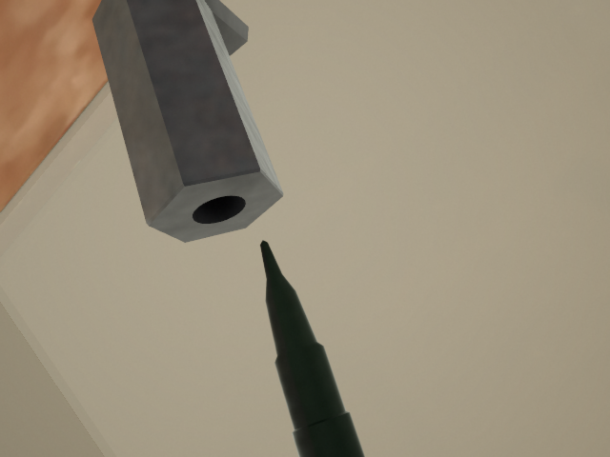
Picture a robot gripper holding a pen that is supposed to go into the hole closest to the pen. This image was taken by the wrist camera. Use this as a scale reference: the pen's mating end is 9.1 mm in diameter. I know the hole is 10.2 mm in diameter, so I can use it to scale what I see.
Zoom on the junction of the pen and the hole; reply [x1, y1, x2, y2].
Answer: [90, 130, 370, 410]
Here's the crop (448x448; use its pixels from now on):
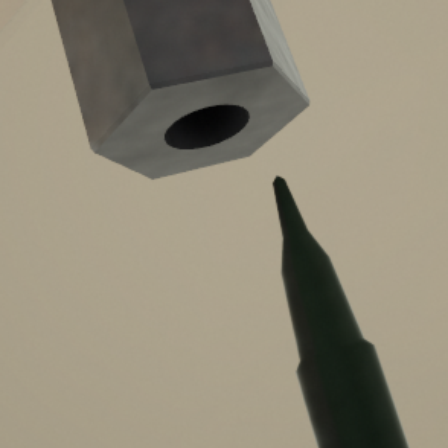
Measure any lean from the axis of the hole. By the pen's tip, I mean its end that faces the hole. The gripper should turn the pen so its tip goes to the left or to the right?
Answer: So the tip goes to the left.
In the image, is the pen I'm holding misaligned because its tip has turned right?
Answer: Yes
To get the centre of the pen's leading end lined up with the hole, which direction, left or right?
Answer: left
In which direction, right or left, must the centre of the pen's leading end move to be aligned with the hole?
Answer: left
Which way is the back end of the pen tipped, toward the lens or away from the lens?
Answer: Toward the lens
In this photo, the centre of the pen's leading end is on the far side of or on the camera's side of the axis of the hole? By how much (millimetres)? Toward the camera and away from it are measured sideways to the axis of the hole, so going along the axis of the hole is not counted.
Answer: 5 mm to the far side
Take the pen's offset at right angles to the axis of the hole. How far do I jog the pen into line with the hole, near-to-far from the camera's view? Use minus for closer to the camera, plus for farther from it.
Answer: -5 mm
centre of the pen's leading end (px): (276, 174)
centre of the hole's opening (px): (207, 127)
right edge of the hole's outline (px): (249, 113)
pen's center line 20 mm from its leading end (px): (327, 333)
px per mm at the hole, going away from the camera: 3.7
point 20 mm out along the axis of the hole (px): (260, 286)
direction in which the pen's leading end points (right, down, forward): [-0.32, -0.87, 0.37]
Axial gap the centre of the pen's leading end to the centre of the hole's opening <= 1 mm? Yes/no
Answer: no
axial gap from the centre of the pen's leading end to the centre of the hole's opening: 7 mm
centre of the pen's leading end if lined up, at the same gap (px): (224, 177)
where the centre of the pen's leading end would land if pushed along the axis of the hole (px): (259, 128)
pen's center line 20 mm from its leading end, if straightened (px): (333, 331)
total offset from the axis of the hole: 8 mm
